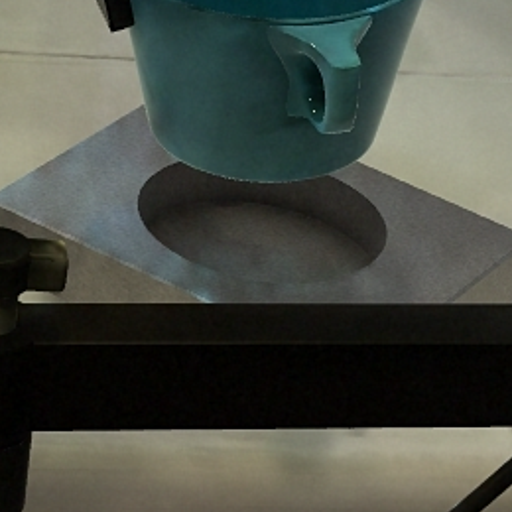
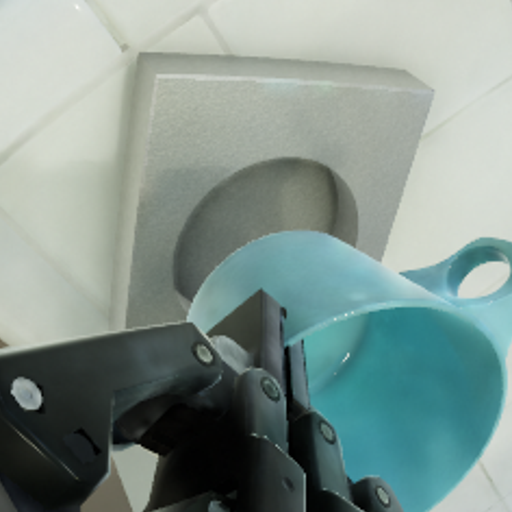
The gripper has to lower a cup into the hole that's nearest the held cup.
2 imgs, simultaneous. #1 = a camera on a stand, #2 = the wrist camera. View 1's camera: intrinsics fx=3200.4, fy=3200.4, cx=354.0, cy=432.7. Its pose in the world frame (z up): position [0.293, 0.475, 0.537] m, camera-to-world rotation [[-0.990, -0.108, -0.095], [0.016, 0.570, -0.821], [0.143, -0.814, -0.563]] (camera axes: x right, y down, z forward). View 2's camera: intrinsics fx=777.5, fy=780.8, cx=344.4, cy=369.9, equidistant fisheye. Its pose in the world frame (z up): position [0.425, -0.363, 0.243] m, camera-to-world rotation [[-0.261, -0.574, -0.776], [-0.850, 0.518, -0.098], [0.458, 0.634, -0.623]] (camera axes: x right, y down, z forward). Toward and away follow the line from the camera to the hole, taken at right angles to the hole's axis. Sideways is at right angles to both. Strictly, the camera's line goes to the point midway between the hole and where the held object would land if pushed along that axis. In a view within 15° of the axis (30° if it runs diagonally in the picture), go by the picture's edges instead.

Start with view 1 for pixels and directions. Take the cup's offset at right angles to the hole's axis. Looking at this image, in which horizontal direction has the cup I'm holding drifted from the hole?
To the left.

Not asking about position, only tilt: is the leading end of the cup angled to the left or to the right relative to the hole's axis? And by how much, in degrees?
4.8° right

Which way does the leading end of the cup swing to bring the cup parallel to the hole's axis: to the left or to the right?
left

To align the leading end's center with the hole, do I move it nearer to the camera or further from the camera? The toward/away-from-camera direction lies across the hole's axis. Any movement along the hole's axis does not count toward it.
further

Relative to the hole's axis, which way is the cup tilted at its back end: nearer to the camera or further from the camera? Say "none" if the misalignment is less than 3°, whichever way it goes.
none
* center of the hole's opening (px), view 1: x=262, y=216
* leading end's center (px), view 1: x=262, y=129
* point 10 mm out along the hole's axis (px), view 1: x=266, y=189
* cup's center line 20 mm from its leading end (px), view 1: x=265, y=72
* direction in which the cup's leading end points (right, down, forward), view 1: [-0.06, 0.81, 0.58]
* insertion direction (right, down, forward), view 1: [-0.14, 0.81, 0.56]
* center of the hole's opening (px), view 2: x=270, y=252
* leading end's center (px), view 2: x=279, y=319
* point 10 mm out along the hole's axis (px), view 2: x=280, y=267
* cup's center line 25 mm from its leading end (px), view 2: x=308, y=362
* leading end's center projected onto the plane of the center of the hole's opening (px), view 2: x=239, y=259
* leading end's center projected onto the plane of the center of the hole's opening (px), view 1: x=247, y=233

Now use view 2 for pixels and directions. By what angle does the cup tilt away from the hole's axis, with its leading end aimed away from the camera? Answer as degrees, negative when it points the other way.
4.9

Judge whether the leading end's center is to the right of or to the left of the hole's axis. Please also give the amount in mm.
10.9 mm left
